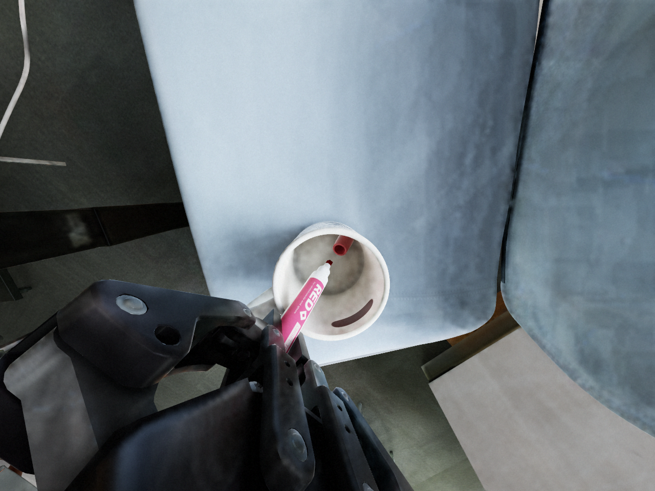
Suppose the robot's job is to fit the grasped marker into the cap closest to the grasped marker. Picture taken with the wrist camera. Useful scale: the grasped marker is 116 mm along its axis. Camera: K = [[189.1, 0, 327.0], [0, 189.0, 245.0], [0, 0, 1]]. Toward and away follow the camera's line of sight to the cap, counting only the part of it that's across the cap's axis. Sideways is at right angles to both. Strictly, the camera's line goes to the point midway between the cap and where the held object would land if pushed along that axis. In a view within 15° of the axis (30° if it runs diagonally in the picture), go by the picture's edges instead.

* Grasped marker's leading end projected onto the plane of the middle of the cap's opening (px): [338, 247]

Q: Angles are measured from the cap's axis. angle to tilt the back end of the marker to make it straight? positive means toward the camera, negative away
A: +2°

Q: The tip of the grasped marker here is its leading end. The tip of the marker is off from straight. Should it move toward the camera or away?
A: away

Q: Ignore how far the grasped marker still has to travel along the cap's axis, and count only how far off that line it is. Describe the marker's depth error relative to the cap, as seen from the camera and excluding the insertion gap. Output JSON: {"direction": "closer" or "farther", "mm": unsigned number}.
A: {"direction": "closer", "mm": 2}

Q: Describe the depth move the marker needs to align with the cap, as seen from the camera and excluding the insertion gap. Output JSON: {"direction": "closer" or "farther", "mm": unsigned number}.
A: {"direction": "farther", "mm": 2}
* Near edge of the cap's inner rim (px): [341, 246]
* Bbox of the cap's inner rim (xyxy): [334, 245, 344, 254]
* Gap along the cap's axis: 0.026 m
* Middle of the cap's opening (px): [339, 249]
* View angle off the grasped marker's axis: 45°
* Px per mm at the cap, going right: 0.9
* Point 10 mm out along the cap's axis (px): [336, 254]
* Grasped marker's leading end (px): [330, 261]
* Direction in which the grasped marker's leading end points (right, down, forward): [0.39, -0.54, 0.75]
